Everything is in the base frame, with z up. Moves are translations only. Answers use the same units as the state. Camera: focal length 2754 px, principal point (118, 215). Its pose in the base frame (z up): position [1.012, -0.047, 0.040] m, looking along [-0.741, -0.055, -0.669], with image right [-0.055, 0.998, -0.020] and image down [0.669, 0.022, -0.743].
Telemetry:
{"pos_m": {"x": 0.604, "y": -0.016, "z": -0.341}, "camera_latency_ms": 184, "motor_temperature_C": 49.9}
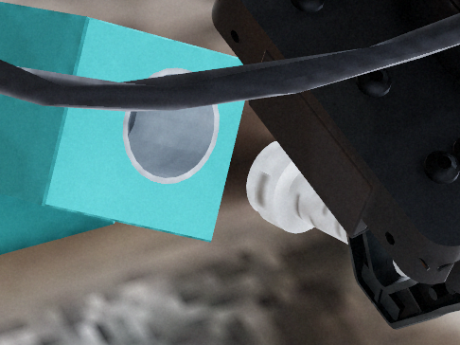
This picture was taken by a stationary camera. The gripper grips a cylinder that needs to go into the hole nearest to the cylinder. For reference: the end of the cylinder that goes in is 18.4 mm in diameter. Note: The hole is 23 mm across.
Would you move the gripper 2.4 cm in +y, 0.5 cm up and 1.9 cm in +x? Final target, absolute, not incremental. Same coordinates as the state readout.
{"x": 0.623, "y": 0.008, "z": -0.336}

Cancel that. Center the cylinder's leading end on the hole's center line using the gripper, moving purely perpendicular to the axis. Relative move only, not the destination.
{"x": -0.002, "y": -0.003, "z": 0.007}
